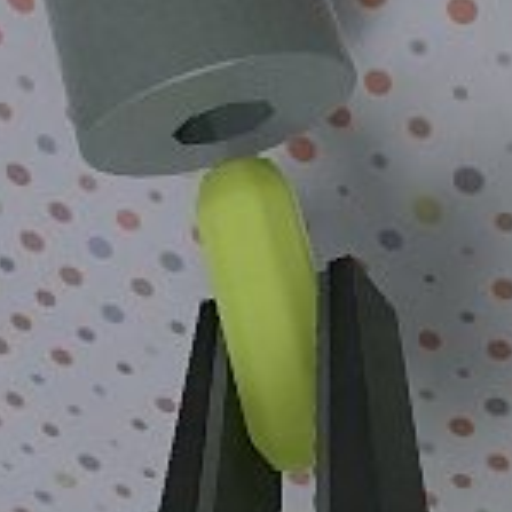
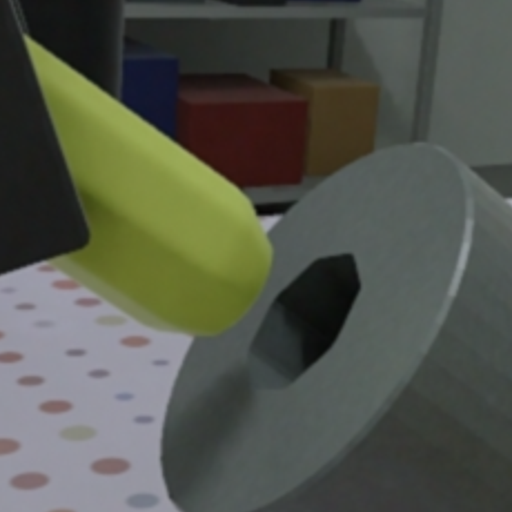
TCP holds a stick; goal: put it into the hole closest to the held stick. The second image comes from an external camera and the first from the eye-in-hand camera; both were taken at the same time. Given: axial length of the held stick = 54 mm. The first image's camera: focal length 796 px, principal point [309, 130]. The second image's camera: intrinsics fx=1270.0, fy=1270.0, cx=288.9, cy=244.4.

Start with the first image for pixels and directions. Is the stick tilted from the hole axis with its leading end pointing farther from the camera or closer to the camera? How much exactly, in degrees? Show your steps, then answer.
If it were straight, the stick would be seen about 74° from end-on
It's seen about 77° from end-on
Its back end leans 77 - 74 = 3° farther from the camera, so its leading end points closer to the camera
Answer: closer, 3°
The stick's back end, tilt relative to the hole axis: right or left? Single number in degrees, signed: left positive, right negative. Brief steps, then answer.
Leading end at [236, 165]
50 mm back along its center line: [308, 440]
If it were straight, that would be at [318, 439]
The difference has a component of 10.6 px left
At about 5.93 px/mm, that's 10.6 / 5.93 = 1.8 mm
Its back end leans asin(1.8 / 50) = 2° that way, so its leading end points right
Answer: 2
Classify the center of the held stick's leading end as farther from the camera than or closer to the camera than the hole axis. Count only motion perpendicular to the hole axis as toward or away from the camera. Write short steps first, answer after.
The first image: leading end at [236, 165], hole at [224, 123]
The second image: leading end at [242, 292], hole at [301, 320]
Let g be the gap along the axis, d the offset away from the first image's camera, and s the offset to the right in the first image
s ≈ -0.2 mm
In the first image it looks 8.1 mm out along the axis: 0.94 g + 0.33 d = 8.1
In the second image it looks 1.4 mm across the axis (down is positive): 0.84 d + 0.55 s = 1.4
Solving: g = 8.0 mm, d = 1.8 mm
Answer: farther
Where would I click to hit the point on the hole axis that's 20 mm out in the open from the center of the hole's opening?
[254, 224]
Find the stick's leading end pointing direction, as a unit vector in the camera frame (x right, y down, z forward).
[-0.27, -0.93, 0.24]
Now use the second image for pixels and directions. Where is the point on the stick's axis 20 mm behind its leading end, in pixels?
[103, 197]
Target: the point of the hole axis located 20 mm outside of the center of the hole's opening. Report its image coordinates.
[173, 226]
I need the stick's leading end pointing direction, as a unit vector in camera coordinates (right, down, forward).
[0.76, 0.54, 0.34]
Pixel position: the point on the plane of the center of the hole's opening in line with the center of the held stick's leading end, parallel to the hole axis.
[291, 328]
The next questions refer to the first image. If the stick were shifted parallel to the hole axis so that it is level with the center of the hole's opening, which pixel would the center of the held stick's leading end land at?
[224, 126]
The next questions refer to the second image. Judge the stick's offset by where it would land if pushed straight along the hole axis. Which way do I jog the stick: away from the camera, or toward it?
toward
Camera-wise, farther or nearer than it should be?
Farther
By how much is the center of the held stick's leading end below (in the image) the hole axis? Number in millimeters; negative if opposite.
1.4
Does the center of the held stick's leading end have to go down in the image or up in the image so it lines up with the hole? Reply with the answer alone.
up
